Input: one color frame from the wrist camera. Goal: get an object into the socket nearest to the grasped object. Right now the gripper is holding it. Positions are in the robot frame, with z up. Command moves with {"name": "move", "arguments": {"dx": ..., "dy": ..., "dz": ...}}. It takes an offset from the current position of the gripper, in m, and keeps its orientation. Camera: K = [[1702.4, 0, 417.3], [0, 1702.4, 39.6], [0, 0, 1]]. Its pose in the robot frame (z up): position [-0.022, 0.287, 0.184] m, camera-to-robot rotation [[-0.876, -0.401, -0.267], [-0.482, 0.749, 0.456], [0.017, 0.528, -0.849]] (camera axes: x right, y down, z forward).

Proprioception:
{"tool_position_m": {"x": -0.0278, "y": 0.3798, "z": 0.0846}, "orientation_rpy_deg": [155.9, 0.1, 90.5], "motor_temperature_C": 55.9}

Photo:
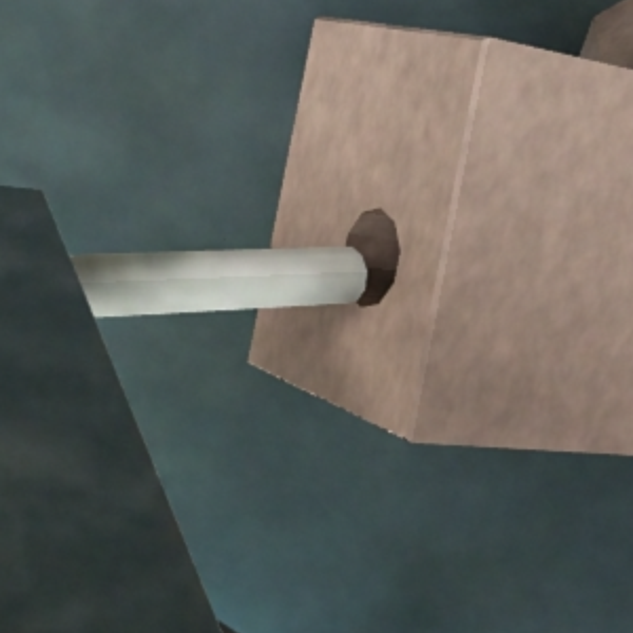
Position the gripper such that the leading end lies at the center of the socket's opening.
{"name": "move", "arguments": {"dx": -0.0011, "dy": -0.0022, "dz": -0.0008}}
